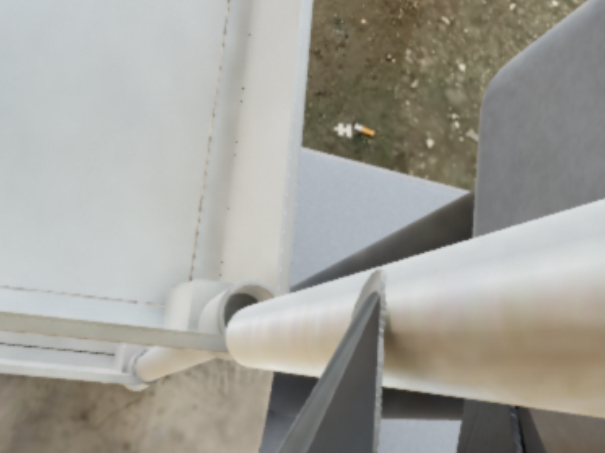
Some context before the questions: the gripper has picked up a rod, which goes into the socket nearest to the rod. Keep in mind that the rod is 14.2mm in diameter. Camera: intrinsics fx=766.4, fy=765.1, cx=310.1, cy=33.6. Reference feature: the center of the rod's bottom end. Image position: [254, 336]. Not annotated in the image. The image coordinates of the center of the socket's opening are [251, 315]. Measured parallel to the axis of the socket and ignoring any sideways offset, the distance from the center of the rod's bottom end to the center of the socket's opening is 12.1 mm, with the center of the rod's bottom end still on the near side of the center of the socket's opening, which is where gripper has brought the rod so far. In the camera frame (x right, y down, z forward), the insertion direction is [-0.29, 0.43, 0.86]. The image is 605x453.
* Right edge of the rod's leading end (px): [282, 336]
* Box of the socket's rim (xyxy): [223, 285, 279, 345]
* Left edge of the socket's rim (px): [223, 314]
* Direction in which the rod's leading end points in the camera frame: [-0.23, 0.37, 0.90]
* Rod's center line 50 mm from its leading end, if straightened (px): [313, 313]
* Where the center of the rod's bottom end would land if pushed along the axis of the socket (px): [243, 340]
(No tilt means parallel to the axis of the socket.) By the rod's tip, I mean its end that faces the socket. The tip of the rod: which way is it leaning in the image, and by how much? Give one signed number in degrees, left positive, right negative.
-3°
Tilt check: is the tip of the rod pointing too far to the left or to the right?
right
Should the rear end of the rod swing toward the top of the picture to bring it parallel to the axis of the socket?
Yes
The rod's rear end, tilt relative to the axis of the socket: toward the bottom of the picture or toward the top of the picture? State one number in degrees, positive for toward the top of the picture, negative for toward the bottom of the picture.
-4
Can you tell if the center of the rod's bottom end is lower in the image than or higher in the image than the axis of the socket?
Lower
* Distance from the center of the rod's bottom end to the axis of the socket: 7 mm
